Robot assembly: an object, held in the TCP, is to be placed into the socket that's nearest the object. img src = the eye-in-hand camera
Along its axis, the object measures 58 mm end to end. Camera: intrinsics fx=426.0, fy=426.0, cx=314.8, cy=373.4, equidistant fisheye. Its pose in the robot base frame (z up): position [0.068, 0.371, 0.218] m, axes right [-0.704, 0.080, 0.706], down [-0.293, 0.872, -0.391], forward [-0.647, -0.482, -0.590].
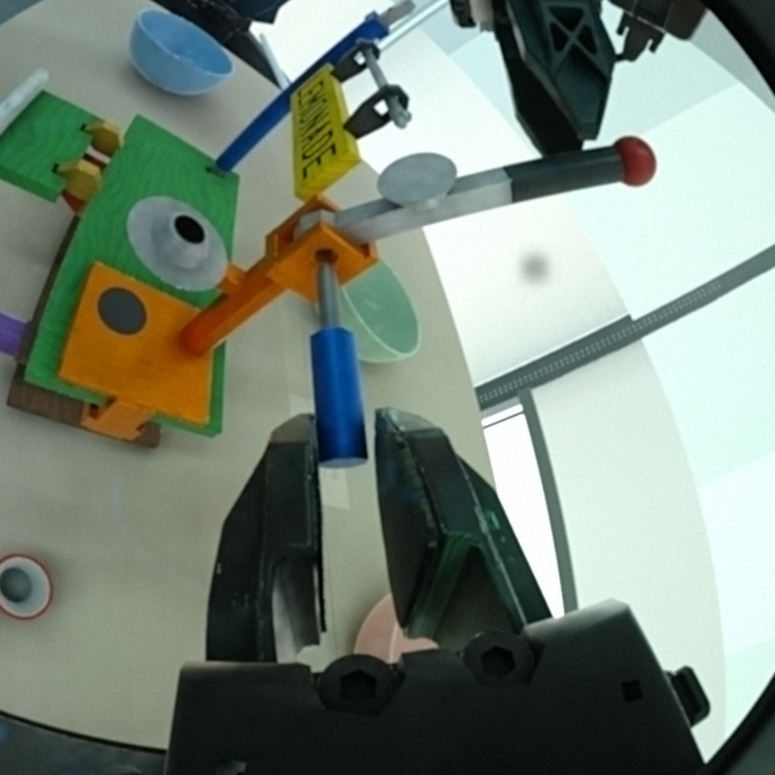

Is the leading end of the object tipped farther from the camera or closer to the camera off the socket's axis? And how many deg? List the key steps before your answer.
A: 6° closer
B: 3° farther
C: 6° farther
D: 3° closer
If it were straight, the object would be seen about 46° from end-on
It's seen about 52° from end-on
Its back end leans 52 - 46 = 6° farther from the camera, so its leading end points closer to the camera
Final answer: A

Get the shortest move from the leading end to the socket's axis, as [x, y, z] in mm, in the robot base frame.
[0.0, 0.0, 0.2]

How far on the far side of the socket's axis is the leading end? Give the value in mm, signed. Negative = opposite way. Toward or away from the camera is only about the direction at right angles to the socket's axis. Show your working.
Leading end at (325, 266), socket at (324, 257)
Gap along the axis ≈ 3.7 mm
Pushed straight in, it lands at (324, 257)
Its miss has a component of 0.4 px farther from the camera
Scale that way ≈ 2.31 px/mm
Offset = 0.4 / 2.31 = 0.2 mm
Final answer: 0.2

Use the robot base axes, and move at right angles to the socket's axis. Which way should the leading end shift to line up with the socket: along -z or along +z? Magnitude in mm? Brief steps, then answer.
Move right ≈ 0.2 mm, along [-0.65, 0.03, 0.76]
Move farther from the camera ≈ -0.2 mm, along [-0.76, 0.01, -0.65]
z: 0.2 × 0.76 + -0.2 × -0.65 = 0.3 mm
Final answer: 0.3 mm +z

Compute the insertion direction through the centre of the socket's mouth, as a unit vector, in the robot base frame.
[-0.02, -1.00, 0.02]

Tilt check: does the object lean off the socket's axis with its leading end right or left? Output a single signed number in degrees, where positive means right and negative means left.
0

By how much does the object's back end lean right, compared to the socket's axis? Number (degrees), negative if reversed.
0

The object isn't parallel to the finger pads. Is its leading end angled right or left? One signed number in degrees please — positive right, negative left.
0

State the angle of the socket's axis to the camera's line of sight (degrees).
45

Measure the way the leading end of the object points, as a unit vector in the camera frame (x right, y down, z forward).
[-0.06, -0.91, 0.40]

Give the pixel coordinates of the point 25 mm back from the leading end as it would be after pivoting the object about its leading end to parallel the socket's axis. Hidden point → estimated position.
(331, 335)

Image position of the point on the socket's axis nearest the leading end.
(325, 265)
